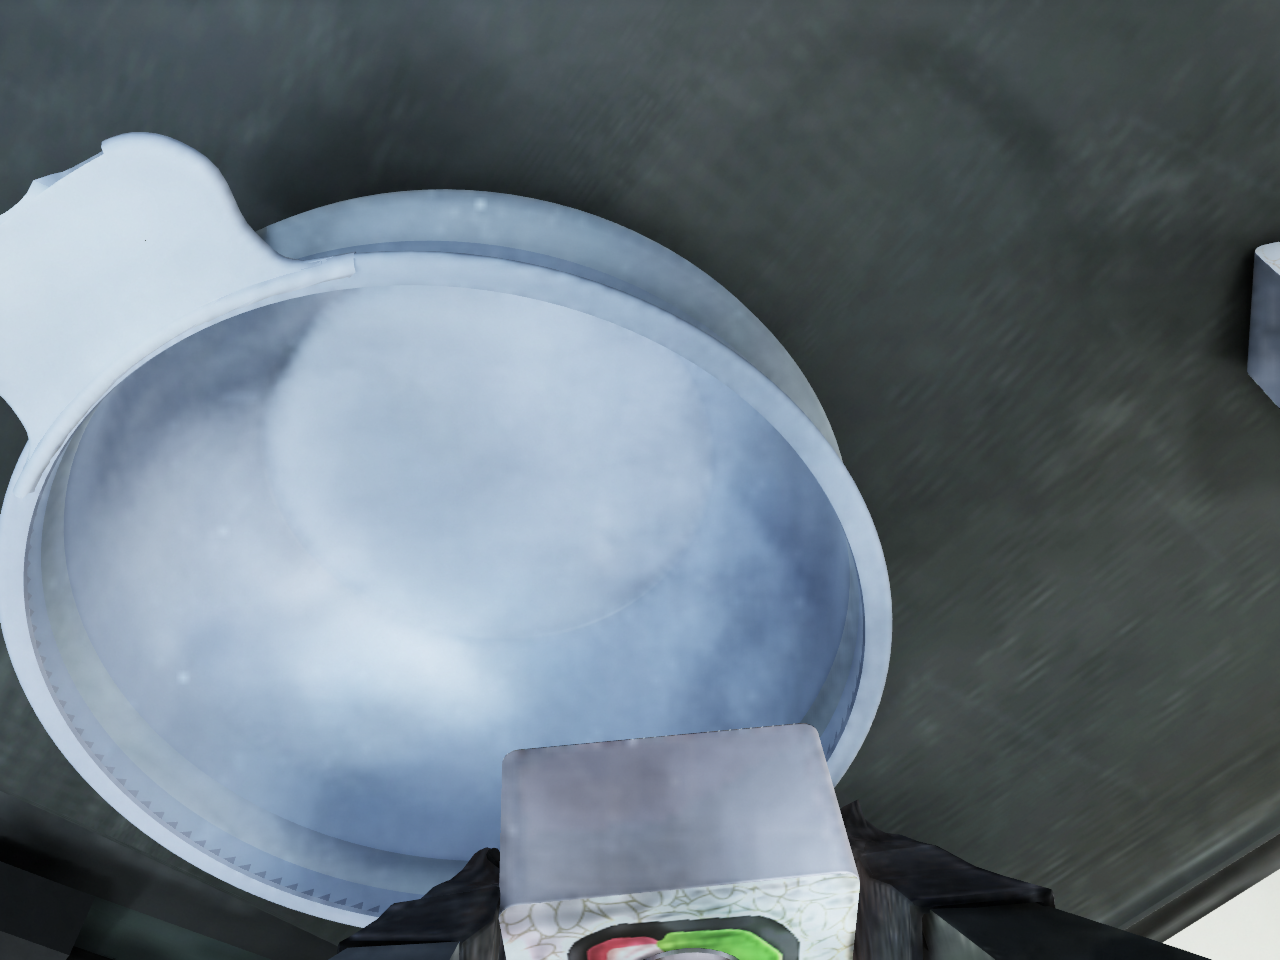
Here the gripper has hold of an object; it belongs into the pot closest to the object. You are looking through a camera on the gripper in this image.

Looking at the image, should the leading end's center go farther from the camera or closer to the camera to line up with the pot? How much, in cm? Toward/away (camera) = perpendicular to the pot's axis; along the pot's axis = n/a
closer, 1.0 cm
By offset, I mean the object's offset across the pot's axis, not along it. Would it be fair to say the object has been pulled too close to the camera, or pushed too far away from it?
pushed
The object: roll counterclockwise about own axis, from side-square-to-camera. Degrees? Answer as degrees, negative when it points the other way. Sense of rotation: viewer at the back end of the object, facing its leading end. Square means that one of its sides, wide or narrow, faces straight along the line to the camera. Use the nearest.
-3
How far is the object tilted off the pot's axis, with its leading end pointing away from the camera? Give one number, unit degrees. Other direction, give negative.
1
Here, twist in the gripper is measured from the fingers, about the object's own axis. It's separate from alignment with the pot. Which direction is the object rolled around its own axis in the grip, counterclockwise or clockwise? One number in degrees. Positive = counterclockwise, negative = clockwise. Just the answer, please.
2
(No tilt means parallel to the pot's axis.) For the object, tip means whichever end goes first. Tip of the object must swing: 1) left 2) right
2
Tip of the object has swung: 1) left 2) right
1
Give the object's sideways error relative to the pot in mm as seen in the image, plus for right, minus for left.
+30 mm
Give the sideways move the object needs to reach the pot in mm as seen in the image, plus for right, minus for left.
-30 mm
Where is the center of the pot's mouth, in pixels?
(453, 668)
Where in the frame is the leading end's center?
(665, 832)
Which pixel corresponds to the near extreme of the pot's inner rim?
(452, 287)
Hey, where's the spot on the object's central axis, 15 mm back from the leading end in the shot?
(677, 934)
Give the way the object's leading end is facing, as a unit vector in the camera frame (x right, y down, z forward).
[-0.08, -0.56, 0.83]
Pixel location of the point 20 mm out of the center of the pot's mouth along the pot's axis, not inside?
(432, 783)
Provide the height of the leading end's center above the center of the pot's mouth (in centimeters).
1.8 cm
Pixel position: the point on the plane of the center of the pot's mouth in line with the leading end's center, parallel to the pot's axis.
(661, 733)
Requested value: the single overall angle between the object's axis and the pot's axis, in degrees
4 degrees
